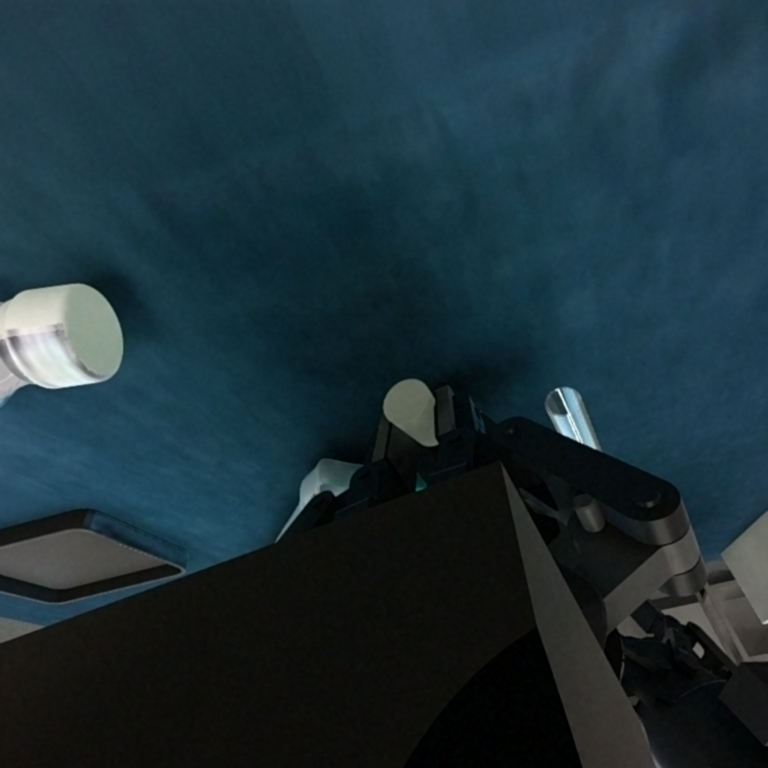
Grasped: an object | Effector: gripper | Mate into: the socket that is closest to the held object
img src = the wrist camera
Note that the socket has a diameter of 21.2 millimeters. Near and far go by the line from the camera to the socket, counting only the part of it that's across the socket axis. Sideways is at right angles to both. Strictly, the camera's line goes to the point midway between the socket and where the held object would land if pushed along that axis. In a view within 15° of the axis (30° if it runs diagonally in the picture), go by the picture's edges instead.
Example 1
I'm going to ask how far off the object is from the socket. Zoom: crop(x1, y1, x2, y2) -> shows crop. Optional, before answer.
crop(380, 380, 490, 490)
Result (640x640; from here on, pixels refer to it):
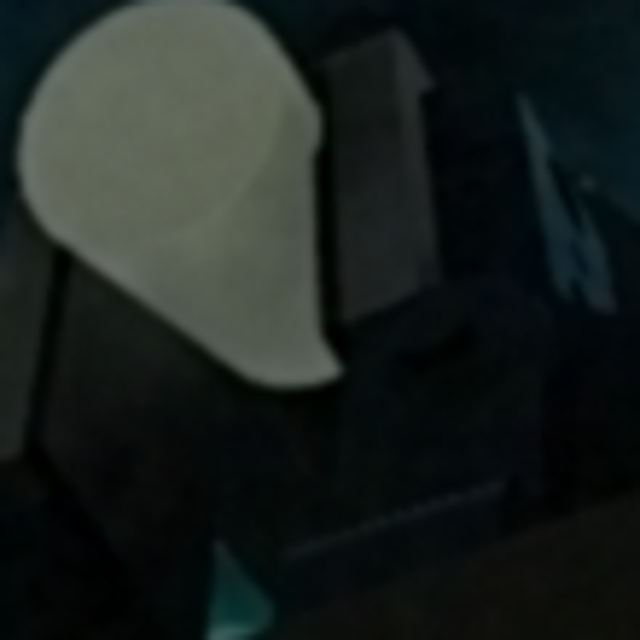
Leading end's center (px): [307, 290]
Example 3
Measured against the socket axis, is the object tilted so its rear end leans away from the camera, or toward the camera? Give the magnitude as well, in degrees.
Toward, 4°
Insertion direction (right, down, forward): [0.50, 0.54, 0.68]
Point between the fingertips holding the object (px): [265, 261]
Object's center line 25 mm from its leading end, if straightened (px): [151, 117]
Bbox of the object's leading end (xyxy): [210, 194, 408, 389]
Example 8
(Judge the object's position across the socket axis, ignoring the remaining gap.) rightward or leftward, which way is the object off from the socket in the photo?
leftward
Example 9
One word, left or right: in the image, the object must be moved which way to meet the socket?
right
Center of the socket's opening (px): [407, 384]
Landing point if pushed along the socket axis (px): [398, 391]
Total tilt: 4°
